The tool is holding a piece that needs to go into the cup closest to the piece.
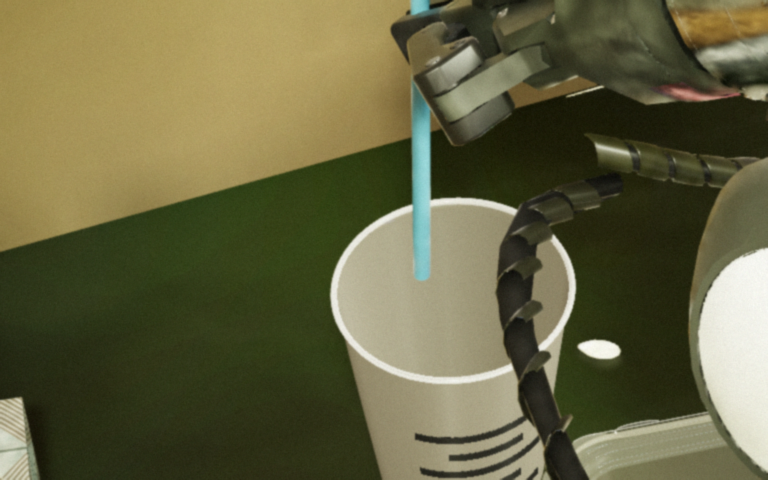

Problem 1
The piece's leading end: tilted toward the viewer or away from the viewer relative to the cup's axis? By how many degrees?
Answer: 1° away
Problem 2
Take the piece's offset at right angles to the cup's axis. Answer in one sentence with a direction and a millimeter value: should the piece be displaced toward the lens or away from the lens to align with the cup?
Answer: It should be displaced 16 mm away from the lens.
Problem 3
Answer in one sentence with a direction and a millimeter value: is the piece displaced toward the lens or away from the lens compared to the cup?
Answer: It is displaced 16 mm toward the lens.
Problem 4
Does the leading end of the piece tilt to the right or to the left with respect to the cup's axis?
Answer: Left
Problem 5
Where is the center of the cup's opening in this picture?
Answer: (452, 286)
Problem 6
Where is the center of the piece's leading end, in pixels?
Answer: (421, 275)
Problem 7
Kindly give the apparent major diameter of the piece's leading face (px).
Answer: 17
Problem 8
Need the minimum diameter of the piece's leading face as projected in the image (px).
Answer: 13
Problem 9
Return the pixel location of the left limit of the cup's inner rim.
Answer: (335, 294)
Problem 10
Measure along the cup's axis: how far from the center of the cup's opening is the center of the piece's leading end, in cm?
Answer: 2.6 cm
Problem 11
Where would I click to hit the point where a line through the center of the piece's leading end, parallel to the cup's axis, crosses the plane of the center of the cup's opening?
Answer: (425, 319)
